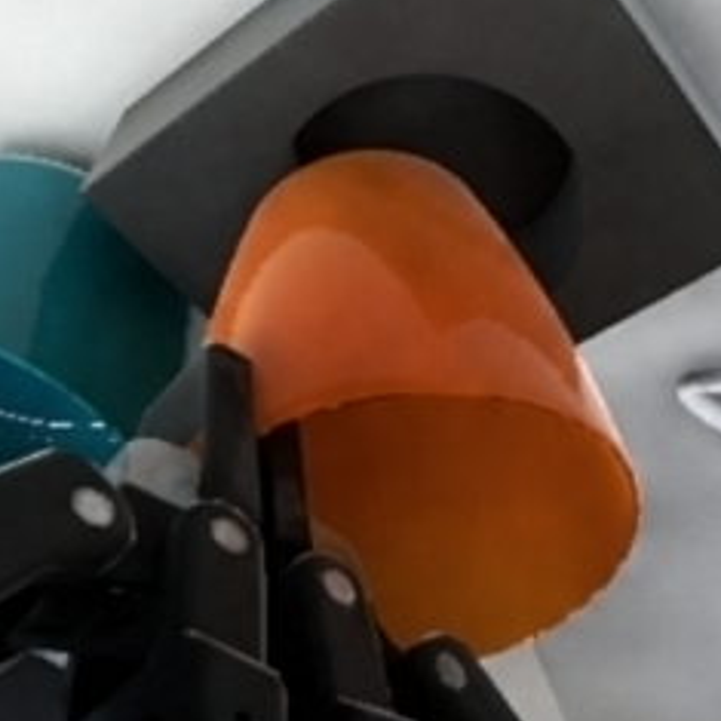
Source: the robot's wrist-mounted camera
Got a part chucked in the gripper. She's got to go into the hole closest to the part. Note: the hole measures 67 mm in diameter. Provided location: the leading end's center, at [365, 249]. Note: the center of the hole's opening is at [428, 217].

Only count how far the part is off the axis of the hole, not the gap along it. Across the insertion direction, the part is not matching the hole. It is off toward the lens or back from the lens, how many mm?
Back from the lens, 7 mm.
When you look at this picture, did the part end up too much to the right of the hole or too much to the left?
left
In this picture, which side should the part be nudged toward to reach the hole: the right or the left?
It should be nudged toward the right.
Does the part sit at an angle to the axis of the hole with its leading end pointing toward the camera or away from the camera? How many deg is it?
Toward, 3°
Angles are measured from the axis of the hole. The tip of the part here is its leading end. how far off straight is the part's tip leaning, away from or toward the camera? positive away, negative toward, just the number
-3°
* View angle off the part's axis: 39°
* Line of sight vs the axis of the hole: 33°
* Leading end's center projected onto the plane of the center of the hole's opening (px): [367, 237]
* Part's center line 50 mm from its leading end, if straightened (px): [341, 412]
